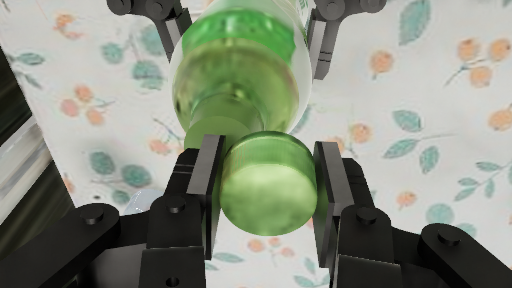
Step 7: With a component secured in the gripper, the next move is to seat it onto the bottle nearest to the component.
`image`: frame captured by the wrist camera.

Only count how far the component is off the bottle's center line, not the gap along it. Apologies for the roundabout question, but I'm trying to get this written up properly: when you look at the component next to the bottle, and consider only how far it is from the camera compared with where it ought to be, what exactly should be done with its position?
Move it closer to the camera

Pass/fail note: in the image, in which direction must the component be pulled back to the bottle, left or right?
Left

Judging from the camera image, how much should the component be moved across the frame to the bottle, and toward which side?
17.1 mm toward the left

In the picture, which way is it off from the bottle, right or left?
right

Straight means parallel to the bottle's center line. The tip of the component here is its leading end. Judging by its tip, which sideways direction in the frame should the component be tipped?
Right

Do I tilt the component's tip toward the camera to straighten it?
No.

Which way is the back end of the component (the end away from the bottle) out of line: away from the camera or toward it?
Away from the camera
